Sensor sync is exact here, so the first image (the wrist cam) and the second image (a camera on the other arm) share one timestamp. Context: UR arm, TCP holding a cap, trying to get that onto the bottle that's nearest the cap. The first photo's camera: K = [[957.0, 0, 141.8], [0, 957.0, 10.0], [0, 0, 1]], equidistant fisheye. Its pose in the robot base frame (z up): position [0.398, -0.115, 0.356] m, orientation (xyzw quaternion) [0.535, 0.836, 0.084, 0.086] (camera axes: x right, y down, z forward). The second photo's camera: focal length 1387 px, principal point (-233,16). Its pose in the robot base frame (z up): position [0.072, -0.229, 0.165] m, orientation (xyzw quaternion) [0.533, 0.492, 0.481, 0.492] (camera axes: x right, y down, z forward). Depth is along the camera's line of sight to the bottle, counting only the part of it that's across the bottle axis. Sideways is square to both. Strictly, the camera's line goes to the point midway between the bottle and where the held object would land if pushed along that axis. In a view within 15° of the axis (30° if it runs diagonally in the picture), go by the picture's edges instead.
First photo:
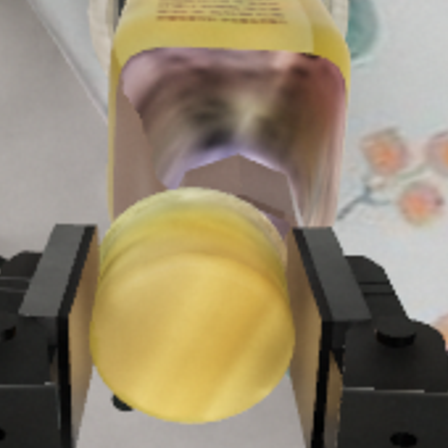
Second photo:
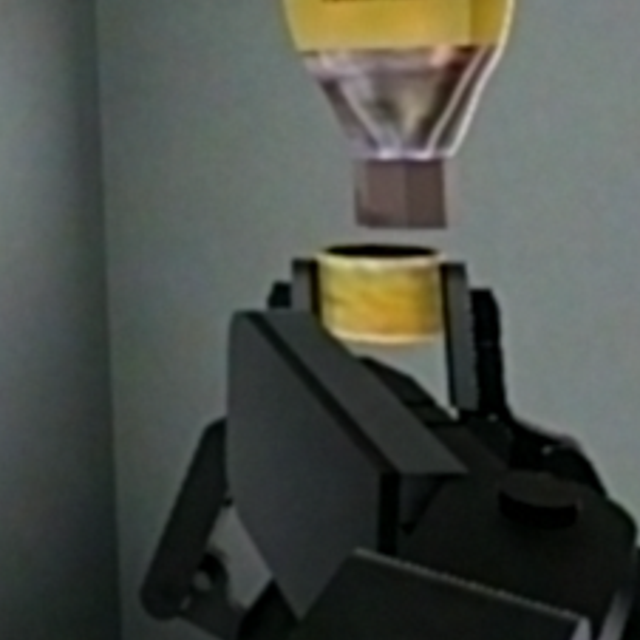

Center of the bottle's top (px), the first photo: (236,263)
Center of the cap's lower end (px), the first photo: (192,274)
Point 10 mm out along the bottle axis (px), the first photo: (238,292)
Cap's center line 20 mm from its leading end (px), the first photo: (192,341)
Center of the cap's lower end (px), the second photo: (378,251)
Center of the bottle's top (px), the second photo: (408,225)
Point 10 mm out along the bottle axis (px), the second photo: (410,261)
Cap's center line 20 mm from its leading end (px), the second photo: (382,323)
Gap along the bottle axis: 7.1 mm
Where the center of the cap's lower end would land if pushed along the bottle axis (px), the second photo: (377,225)
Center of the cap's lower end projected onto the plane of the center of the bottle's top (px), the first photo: (192,254)
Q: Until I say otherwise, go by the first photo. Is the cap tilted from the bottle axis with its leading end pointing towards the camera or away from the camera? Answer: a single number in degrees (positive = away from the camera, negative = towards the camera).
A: -1
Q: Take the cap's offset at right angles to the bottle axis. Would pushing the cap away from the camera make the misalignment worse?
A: No
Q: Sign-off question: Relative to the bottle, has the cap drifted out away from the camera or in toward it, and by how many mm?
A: In toward the camera, 2.1 mm
